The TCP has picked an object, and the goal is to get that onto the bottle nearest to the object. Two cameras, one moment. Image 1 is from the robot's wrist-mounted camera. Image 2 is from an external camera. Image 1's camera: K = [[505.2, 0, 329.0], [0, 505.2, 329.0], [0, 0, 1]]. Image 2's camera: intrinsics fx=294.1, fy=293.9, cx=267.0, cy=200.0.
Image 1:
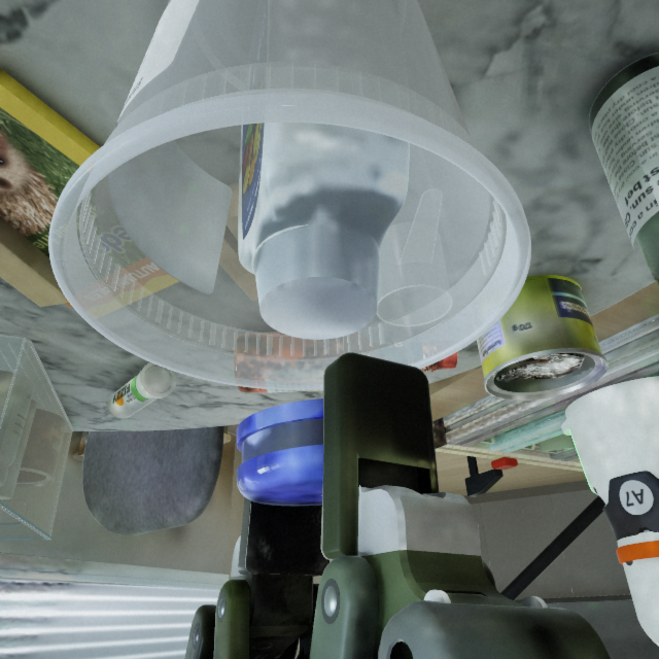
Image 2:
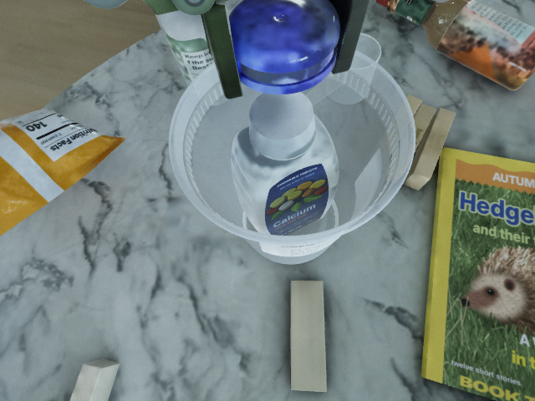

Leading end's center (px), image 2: (282, 56)
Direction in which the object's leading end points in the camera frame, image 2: [0.08, 0.44, 0.89]
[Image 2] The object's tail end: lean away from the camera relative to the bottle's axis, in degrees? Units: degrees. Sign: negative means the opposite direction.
3.9
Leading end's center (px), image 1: (323, 426)
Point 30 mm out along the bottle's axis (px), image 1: (321, 422)
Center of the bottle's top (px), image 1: (318, 311)
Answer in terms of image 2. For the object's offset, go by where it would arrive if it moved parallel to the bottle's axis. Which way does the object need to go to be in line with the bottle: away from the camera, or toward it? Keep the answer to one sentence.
It needs to go toward the camera.
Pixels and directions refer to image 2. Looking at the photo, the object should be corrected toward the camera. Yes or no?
Yes
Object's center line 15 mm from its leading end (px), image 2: (281, 17)
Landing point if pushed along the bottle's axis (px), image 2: (284, 108)
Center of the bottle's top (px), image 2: (281, 112)
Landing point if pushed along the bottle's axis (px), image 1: (320, 316)
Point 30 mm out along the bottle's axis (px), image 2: (278, 60)
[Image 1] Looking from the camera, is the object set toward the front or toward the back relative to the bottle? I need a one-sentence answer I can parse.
It is set toward the back.
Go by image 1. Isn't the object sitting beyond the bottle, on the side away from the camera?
Yes
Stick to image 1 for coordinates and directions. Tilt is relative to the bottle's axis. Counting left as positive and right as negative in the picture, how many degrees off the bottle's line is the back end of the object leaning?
-2.8°
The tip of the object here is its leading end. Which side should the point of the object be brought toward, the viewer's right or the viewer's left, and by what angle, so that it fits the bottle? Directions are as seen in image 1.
The viewer's right, 2.8°
